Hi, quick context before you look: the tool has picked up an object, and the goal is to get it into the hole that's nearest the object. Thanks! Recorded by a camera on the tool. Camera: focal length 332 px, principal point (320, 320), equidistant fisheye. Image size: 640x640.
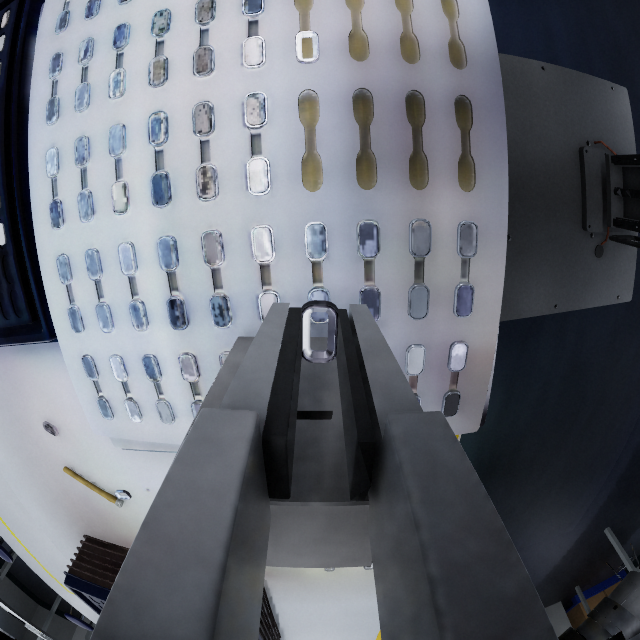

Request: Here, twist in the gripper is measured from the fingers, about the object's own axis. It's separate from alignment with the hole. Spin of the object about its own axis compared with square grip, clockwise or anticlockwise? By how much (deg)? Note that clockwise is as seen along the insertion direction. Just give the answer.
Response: clockwise, 1°
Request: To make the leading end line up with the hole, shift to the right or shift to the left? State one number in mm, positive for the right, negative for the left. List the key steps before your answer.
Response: Leading end at (318, 362), hole at (312, 415)
Gap along the axis ≈ 16.4 mm
Pushed straight in, it lands at (318, 415)
Its miss has a component of 5.8 px to the right
Scale that way ≈ 3.68 px/mm
Offset = 5.8 / 3.68 = 1.6 mm
Answer: -1.6
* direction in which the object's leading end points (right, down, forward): [-0.02, 0.92, 0.38]
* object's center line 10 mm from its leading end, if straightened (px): (318, 324)
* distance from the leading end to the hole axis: 1.6 mm
